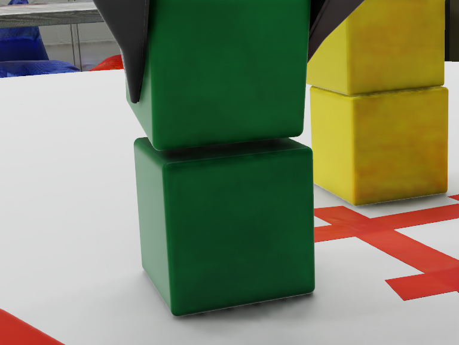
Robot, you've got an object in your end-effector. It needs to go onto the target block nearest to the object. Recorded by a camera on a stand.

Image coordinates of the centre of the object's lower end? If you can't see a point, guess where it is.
(210, 119)
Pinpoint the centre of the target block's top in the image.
(217, 141)
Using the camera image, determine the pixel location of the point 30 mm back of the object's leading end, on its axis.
(210, 33)
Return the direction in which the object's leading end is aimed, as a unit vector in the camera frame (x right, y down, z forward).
[-0.01, 0.92, 0.40]
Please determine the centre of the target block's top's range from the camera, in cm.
27.1 cm
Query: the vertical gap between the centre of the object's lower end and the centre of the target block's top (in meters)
0.0065 m
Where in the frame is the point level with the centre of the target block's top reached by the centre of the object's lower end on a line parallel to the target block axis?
(211, 138)
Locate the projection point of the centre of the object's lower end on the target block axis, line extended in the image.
(216, 122)
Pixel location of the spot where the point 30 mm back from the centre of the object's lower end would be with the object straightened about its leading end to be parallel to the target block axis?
(205, 31)
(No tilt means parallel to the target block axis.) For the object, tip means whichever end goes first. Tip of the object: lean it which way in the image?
Right
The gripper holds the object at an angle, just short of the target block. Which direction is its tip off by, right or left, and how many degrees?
Left, 3 degrees
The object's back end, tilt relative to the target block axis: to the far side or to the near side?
near side
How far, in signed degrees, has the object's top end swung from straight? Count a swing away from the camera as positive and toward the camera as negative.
-10°
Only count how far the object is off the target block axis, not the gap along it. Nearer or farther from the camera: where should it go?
nearer
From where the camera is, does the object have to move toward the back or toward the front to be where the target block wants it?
front
